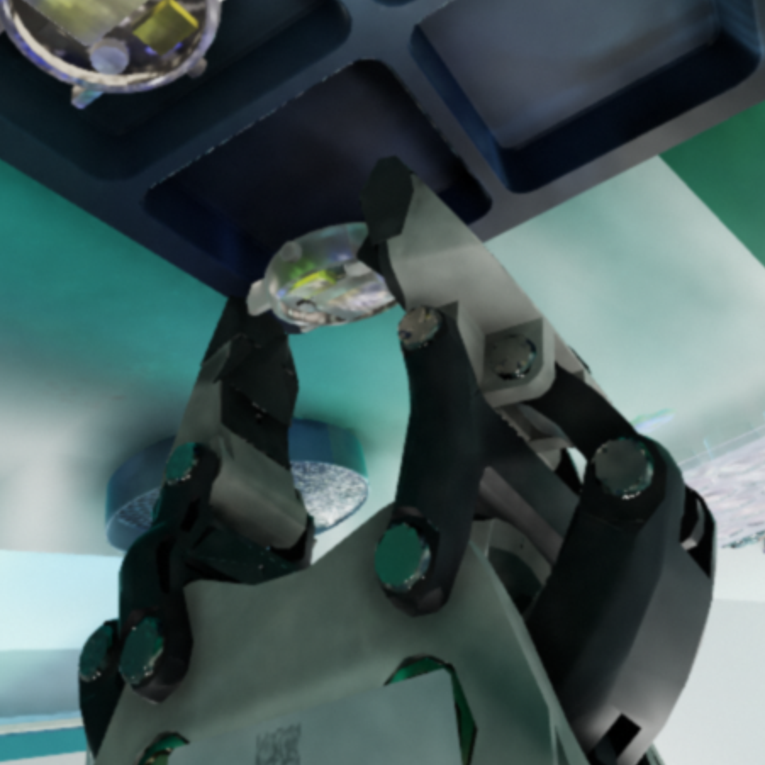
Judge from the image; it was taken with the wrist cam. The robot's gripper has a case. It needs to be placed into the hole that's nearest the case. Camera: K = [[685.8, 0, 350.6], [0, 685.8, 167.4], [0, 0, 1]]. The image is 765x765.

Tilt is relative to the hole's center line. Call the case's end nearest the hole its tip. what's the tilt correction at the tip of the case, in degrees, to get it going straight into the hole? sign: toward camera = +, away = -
-9°
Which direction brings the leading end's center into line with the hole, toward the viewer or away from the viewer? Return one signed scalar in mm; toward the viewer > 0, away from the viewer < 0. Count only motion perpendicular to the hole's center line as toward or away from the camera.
15.2
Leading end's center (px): [339, 258]
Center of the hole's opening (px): [329, 205]
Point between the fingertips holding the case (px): [347, 265]
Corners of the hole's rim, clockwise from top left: [129, 201], [375, 48], [498, 208], [297, 312]
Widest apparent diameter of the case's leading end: 148 px
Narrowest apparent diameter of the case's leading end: 68 px
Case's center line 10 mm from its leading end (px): [347, 295]
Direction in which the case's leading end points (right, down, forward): [-0.20, -0.80, 0.56]
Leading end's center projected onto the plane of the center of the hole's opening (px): [336, 244]
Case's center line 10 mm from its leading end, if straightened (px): [347, 292]
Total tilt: 9°
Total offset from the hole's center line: 15.2 mm
